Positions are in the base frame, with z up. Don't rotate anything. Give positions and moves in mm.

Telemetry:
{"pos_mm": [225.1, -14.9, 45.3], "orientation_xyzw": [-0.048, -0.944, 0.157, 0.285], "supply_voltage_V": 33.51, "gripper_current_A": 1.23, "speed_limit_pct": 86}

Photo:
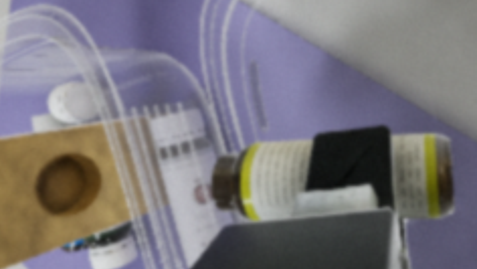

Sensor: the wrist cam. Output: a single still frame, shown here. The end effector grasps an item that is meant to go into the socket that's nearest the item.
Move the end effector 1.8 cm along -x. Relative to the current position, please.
[-18.0, 0.0, 0.0]
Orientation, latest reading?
[-0.048, -0.944, 0.157, 0.285]
